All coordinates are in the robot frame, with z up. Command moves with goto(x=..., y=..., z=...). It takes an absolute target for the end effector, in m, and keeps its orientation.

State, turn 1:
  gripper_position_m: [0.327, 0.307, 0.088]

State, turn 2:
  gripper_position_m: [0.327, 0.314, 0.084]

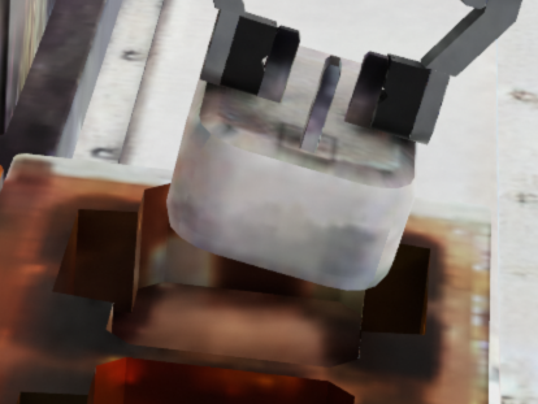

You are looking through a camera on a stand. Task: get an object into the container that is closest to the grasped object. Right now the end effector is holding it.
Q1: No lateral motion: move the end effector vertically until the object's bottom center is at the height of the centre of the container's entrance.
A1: goto(x=0.327, y=0.314, z=0.067)
